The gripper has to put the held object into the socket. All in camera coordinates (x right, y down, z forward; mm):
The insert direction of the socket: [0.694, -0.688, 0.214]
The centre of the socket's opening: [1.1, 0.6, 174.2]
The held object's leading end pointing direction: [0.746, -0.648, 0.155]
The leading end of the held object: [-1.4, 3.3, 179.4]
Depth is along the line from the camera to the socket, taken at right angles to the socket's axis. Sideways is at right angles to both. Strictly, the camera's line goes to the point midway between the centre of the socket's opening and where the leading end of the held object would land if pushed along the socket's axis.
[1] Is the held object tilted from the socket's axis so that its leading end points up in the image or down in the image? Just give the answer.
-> Down
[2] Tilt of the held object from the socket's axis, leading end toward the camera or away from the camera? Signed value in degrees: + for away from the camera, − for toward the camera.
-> -3.4
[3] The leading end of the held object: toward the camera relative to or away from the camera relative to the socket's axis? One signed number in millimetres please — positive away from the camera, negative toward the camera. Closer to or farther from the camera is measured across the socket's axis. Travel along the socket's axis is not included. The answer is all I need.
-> 6
